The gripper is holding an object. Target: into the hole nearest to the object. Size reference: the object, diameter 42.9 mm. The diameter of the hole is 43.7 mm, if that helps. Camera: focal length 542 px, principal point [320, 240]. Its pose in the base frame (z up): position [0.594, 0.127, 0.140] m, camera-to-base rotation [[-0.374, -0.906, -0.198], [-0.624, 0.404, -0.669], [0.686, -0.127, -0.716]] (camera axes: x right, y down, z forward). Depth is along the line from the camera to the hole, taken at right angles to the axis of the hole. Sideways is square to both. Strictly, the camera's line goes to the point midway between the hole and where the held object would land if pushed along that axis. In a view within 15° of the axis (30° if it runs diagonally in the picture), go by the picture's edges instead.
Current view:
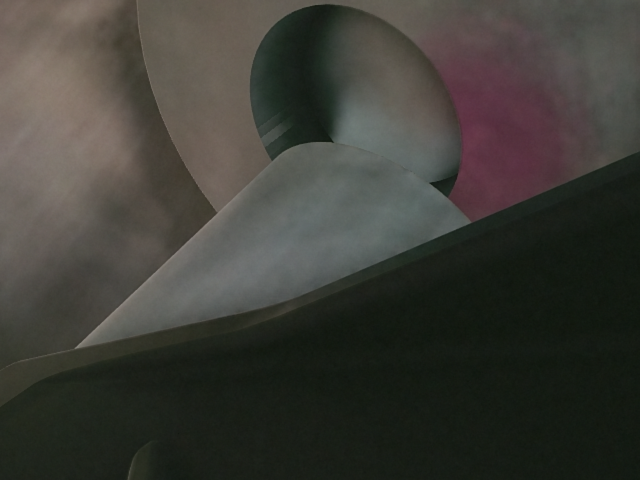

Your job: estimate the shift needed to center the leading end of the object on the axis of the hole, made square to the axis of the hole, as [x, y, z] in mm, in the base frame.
[15.3, 3.0, -9.8]

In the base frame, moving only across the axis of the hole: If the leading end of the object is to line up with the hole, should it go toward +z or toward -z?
-z

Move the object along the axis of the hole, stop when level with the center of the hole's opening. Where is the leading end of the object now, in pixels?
[426, 192]

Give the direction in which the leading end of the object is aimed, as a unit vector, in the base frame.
[0.28, -0.95, 0.11]

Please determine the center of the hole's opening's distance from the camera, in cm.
10.0 cm

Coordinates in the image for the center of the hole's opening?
[345, 130]

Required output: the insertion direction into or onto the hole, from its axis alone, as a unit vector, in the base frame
[0.19, -0.98, 0.00]

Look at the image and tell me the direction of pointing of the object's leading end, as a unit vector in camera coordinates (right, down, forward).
[0.57, -0.65, 0.50]

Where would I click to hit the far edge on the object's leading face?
[326, 290]

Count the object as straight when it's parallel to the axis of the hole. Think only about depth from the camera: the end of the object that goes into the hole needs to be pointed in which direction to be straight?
Away from the camera

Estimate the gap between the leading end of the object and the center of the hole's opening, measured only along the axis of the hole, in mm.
19

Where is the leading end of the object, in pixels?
[377, 254]

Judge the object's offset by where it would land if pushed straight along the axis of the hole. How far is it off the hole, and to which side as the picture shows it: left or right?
18 mm to the right

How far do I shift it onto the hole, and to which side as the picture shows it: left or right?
18 mm to the left

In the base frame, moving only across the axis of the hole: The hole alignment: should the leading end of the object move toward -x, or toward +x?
+x
